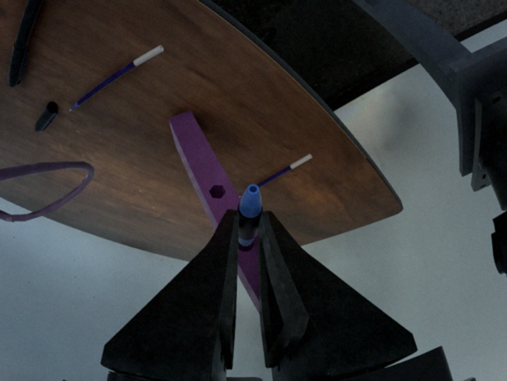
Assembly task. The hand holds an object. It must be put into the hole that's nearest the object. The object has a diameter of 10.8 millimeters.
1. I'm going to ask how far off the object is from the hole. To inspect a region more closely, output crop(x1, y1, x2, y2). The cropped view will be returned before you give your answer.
crop(180, 190, 280, 290)
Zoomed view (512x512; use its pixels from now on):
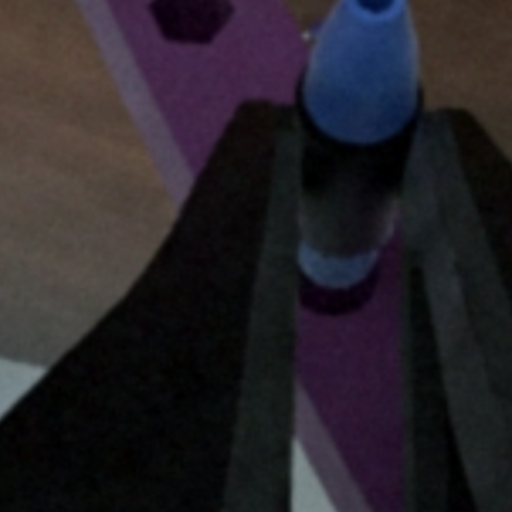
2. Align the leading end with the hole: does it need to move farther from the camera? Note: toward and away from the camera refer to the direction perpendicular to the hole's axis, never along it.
Yes
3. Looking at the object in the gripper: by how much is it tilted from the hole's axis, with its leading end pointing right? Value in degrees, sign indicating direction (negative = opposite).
0
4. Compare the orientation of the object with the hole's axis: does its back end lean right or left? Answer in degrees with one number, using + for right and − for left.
0
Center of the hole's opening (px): (331, 268)
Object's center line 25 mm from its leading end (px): (349, 161)
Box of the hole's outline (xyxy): [282, 223, 380, 315]
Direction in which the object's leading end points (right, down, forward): [-0.08, 0.51, 0.86]
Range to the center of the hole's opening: 14.7 cm
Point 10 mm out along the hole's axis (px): (334, 242)
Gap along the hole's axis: 13 mm
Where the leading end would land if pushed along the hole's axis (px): (331, 285)
